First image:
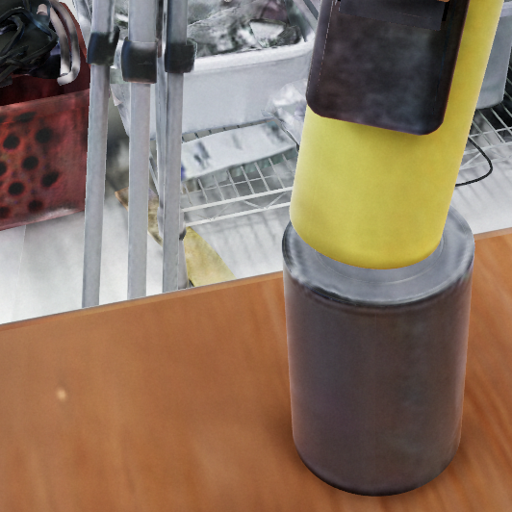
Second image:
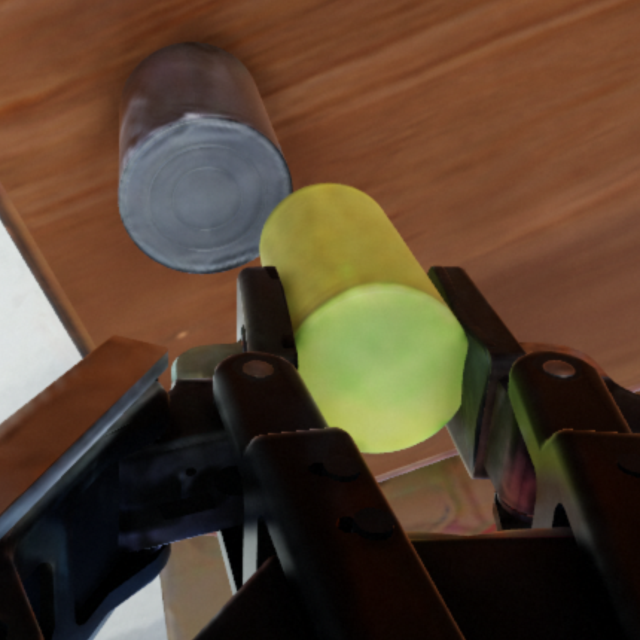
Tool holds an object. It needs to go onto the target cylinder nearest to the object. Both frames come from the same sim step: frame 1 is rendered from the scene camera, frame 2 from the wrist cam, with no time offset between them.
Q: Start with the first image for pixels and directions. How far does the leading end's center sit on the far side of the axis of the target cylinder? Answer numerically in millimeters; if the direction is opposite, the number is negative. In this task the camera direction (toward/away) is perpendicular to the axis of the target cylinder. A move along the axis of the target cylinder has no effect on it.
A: -25
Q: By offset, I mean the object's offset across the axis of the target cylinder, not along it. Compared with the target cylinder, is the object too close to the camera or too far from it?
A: Too close
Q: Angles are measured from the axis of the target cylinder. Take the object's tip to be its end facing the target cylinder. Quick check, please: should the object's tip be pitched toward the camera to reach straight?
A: No
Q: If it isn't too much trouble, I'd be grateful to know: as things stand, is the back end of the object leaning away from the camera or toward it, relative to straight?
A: Away
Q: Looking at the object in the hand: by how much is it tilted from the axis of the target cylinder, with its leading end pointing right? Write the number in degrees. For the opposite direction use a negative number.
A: -10
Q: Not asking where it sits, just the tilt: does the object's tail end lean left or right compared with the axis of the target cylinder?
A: Right
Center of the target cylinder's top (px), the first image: (378, 239)
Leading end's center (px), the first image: (365, 222)
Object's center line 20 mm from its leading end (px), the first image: (384, 134)
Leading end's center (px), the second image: (325, 245)
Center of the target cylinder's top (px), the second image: (206, 199)
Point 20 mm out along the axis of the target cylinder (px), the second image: (213, 239)
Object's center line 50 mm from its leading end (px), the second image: (367, 345)
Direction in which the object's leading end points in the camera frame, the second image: [0.01, -0.29, 0.96]
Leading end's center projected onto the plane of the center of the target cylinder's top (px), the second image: (306, 197)
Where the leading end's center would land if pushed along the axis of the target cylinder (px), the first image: (365, 315)
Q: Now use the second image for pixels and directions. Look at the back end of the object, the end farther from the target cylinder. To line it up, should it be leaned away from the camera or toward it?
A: Away
